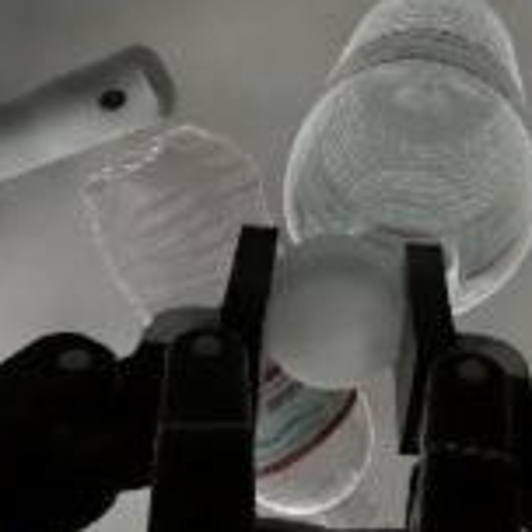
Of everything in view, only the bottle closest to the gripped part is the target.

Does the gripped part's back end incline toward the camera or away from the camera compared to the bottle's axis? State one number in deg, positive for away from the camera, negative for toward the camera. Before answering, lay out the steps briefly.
If it were straight, the gripped part would be seen about 28° from end-on
It's seen about 22° from end-on
Its back end leans 28 - 22 = 6° toward the camera, so its leading end points away from the camera
=> -6

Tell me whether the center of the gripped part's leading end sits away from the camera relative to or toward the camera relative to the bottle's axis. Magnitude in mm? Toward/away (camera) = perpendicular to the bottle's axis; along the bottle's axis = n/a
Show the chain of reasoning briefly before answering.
Leading end at (336, 301), bottle at (400, 256)
Gap along the axis ≈ 17.8 mm
Pushed straight on, it lands at (346, 262)
Its miss has a component of 17.0 px away from the camera
Scale that way ≈ 4.31 px/mm
Offset = 17.0 / 4.31 = 3.9 mm
=> 3.9 mm away

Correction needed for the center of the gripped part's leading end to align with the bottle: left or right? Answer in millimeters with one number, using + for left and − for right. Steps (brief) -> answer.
Leading end at (336, 301), bottle at (400, 256)
Gap along the axis ≈ 17.8 mm
Pushed straight on, it lands at (346, 262)
Its miss has a component of 51.1 px left
Scale that way ≈ 4.77 px/mm
Offset = 51.1 / 4.77 = 10.7 mm
=> -10.7
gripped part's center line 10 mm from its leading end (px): (335, 322)
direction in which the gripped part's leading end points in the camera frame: [-0.01, -0.29, 0.96]
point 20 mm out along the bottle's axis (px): (393, 300)
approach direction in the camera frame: [0.11, -0.37, 0.92]
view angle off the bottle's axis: 25 degrees
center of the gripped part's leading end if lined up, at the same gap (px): (394, 295)
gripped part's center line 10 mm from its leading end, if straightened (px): (329, 326)
